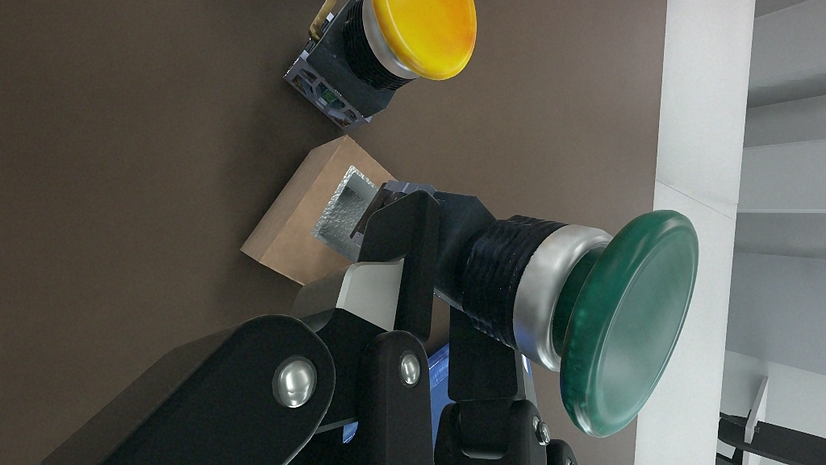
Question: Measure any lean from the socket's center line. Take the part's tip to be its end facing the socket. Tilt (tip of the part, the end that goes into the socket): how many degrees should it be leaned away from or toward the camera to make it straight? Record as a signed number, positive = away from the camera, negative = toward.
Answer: -2.1°
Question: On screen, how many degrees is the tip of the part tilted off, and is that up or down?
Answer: 8.3°, up
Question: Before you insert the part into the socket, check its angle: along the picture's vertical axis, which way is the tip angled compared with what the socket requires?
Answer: Up
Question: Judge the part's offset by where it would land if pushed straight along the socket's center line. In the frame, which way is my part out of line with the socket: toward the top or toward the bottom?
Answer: bottom
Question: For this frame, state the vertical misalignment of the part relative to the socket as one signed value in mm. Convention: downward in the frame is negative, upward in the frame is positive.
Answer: -1 mm
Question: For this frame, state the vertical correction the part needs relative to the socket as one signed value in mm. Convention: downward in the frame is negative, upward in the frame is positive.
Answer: +1 mm
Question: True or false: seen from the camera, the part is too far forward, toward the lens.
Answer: False
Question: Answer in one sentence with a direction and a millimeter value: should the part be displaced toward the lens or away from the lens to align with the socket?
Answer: It should be displaced 2 mm toward the lens.
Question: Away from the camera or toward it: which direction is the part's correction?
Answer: Toward the camera.
